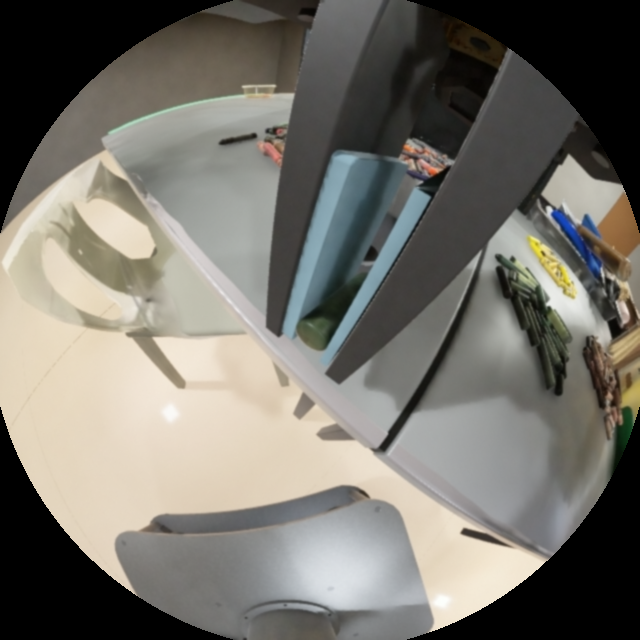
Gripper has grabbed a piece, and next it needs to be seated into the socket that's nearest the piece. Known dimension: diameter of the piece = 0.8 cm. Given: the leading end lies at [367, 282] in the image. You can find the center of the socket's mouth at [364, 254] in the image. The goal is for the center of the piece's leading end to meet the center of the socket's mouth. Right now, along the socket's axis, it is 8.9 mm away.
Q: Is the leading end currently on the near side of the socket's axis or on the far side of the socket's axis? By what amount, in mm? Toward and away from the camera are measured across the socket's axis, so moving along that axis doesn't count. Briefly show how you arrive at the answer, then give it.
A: Leading end at [367, 282], socket at [364, 254]
Gap along the axis ≈ 8.9 mm
Pushed straight in, it lands at [373, 265]
Its miss has a component of 6.6 px to the far side
Scale that way ≈ 2.25 px/mm
Offset = 6.6 / 2.25 = 2.9 mm
Answer: 2.9 mm to the far side
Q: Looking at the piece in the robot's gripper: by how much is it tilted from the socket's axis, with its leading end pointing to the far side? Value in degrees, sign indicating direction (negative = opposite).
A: 20
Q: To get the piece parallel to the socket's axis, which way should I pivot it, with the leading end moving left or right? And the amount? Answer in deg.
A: 13° left
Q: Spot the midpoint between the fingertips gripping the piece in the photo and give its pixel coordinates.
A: [336, 315]
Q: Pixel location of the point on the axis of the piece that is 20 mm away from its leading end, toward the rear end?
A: [339, 309]
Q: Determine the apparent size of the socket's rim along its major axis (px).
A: 29
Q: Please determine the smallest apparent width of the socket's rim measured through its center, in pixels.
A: 22
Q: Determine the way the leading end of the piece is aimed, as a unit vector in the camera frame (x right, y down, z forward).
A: [0.50, -0.45, 0.74]
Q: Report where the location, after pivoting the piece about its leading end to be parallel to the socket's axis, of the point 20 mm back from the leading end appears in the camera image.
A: [347, 334]
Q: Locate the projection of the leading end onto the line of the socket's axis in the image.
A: [357, 271]
